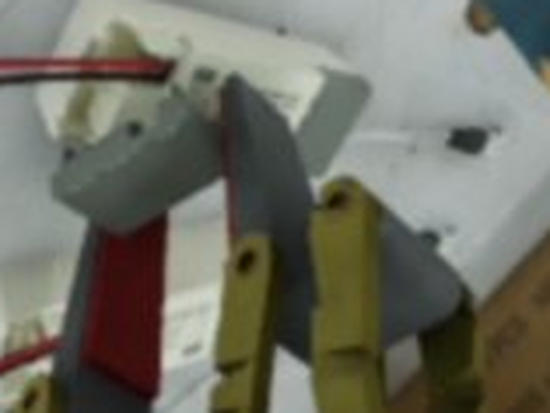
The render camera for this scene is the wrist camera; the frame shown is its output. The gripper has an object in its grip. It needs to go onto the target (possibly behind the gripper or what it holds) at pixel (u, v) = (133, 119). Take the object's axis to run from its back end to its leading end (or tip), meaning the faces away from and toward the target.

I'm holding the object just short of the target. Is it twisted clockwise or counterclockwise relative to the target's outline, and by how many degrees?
Clockwise, 25 degrees.
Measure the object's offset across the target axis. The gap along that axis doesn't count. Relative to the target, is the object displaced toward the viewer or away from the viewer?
Toward the viewer
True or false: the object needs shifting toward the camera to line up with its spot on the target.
False
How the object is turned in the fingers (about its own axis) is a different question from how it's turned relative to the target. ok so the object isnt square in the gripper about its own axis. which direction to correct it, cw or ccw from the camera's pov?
ccw
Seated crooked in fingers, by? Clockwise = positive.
+8°
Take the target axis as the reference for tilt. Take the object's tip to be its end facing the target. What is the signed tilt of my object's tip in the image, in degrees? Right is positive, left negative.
17°
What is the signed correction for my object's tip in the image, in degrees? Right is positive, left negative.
-17°
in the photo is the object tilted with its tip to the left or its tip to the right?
right
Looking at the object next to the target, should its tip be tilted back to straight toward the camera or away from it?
Its tip should be tilted back away from the camera.
